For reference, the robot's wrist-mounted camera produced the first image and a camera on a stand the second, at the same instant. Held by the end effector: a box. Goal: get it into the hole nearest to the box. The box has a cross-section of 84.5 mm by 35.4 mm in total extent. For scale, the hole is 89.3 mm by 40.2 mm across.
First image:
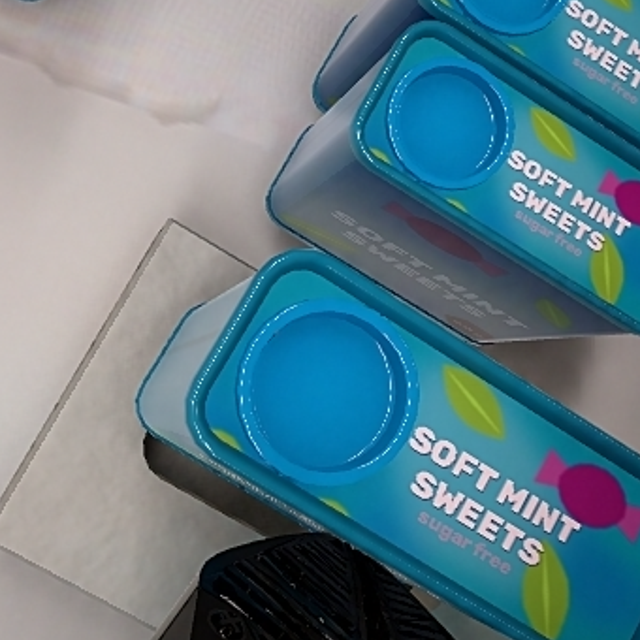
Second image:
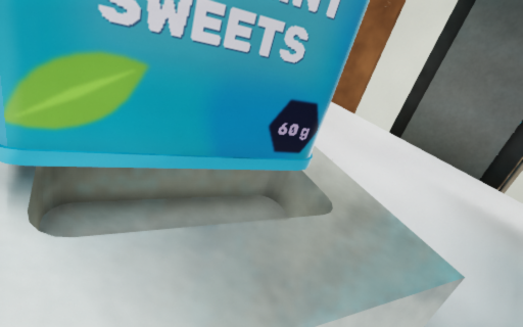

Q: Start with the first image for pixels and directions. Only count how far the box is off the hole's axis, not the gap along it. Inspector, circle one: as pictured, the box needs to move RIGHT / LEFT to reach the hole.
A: Right

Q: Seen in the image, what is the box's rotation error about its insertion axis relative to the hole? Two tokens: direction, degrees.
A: clockwise 2

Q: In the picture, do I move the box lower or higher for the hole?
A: Move it lower in the picture.

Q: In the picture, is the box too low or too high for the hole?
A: It's too high in the picture.

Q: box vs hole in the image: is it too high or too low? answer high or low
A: high
